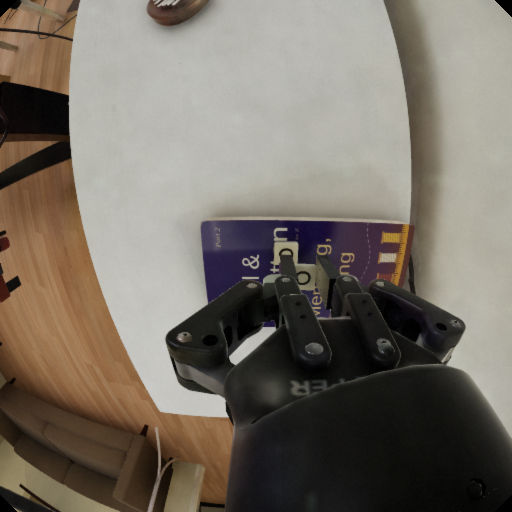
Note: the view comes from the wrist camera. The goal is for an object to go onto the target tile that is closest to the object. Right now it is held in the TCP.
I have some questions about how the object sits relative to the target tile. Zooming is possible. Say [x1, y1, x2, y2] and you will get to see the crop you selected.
[250, 210, 350, 310]
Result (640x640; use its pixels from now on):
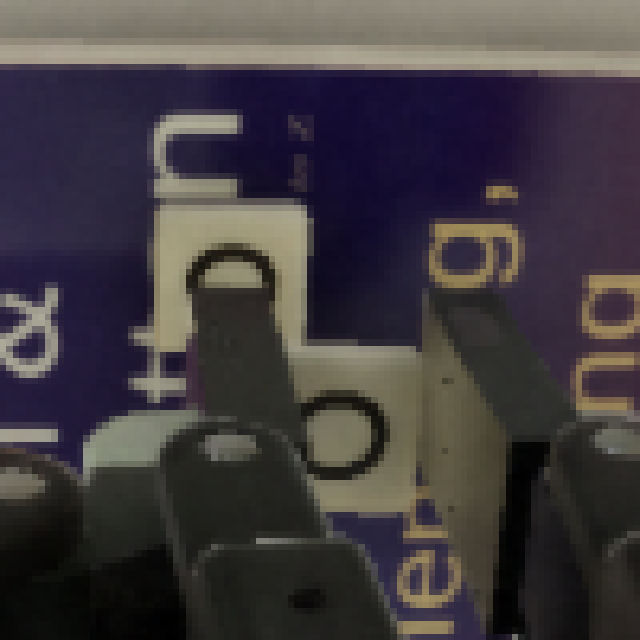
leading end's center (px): (332, 423)
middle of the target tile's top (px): (232, 284)
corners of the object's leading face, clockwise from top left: (254, 341), (421, 345), (405, 501), (243, 499)
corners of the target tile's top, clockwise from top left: (156, 210), (312, 211), (304, 355), (153, 356)
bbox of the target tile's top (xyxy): [153, 210, 312, 356]
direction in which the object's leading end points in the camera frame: [0.03, -0.27, 0.96]
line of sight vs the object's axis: 22 deg
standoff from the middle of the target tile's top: 22.7 mm
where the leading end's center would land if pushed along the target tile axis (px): (305, 347)
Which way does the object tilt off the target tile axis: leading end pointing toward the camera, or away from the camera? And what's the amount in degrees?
Unclear from this view: probably between 12 deg toward and 16 deg away. I'd look again from closer, or from another side.
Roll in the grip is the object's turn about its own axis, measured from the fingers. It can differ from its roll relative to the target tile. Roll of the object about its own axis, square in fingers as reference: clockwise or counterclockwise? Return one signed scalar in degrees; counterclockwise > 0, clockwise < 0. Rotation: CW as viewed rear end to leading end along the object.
-1
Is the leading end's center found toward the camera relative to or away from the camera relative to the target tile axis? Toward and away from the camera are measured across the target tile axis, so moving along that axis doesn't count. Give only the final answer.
away
